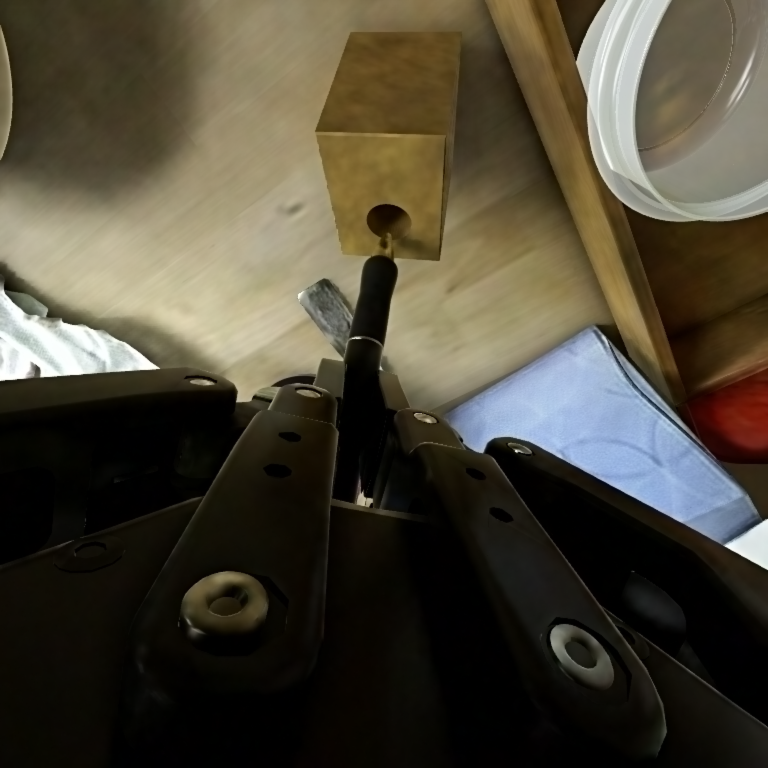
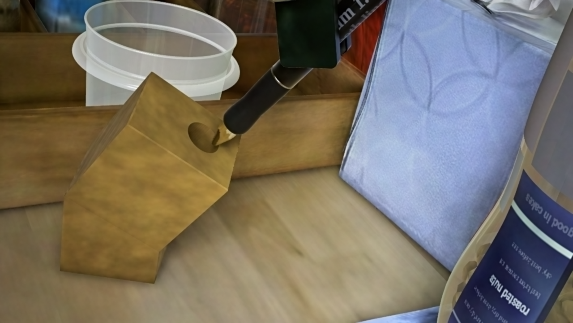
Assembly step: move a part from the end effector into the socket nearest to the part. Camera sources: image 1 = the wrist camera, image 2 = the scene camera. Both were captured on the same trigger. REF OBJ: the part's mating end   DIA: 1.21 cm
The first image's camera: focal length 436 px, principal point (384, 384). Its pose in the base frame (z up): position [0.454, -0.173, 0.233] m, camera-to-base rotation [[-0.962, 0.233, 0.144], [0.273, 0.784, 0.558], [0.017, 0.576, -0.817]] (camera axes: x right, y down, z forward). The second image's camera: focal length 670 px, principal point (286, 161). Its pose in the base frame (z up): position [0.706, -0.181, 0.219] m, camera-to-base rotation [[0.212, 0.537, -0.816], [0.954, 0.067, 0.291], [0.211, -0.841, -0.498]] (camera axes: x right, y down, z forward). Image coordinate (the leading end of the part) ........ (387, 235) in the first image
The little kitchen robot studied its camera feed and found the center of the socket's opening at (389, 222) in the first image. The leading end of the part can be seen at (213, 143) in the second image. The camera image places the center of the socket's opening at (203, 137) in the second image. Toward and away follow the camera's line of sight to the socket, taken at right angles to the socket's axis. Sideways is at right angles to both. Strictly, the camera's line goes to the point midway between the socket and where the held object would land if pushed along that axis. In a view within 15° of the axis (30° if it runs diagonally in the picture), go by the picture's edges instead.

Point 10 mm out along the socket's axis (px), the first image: (384, 244)
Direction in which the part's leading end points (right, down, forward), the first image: [0.15, -0.89, 0.43]
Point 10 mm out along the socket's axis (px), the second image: (217, 124)
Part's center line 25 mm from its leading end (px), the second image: (249, 109)
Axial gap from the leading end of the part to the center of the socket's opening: 0.9 mm
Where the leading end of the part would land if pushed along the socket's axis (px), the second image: (212, 144)
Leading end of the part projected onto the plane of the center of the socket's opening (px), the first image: (388, 233)

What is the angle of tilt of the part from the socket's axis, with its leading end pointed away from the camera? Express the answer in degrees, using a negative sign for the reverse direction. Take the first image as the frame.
-0.1

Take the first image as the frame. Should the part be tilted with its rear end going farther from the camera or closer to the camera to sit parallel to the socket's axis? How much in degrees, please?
0.1° closer

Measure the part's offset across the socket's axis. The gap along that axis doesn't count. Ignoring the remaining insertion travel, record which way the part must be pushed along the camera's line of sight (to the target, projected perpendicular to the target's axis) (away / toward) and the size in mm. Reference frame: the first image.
Toward, 4.9 mm

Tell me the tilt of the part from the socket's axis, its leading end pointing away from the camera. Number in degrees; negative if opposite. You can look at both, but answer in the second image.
-0.3
